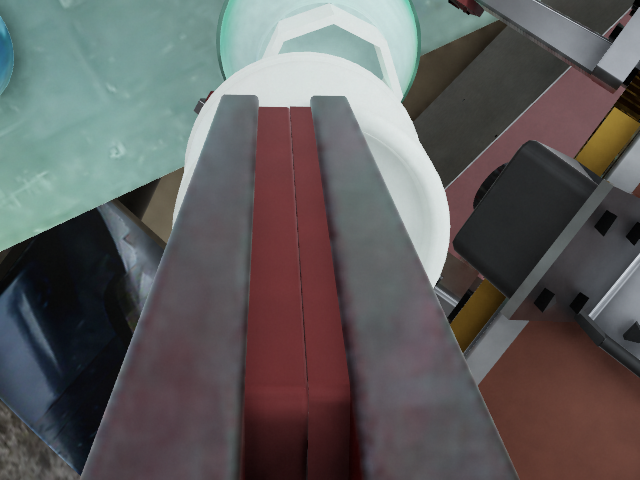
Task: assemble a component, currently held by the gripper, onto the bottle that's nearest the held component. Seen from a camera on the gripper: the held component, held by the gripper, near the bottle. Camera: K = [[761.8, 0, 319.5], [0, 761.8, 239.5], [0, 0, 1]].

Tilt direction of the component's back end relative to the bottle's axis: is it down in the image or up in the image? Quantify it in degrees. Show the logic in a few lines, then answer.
Leading end at x=303, y=166
10 mm back along its center line: x=306, y=190
If it were straight, that would be at x=304, y=191
The difference has a component of 1.1 px up in the image
At about 7.62 px/mm, that's 1.1 / 7.62 = 0.1 mm
Its back end leans asin(0.1 / 10) = 1° that way, so its leading end points down in the image
=> up, 1 degree

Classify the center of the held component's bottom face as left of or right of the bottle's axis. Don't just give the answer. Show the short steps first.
Leading end at x=303, y=166, bottle at x=328, y=92
Gap along the axis ≈ 31.8 mm
Pushed straight on, it lands at x=300, y=110
Its miss has a component of 28.8 px left
Scale that way ≈ 5.77 px/mm
Offset = 28.8 / 5.77 = 5.0 mm
=> left

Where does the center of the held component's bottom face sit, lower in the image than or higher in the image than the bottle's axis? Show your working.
Leading end at x=303, y=166, bottle at x=328, y=92
Gap along the axis ≈ 31.8 mm
Pushed straight on, it lands at x=300, y=110
Its miss has a component of 17.8 px down in the image
Scale that way ≈ 5.71 px/mm
Offset = 17.8 / 5.71 = 3.1 mm
=> lower

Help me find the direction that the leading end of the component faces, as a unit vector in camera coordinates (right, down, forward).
[-0.06, -0.38, 0.92]

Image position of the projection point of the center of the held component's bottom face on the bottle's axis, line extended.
x=340, y=144
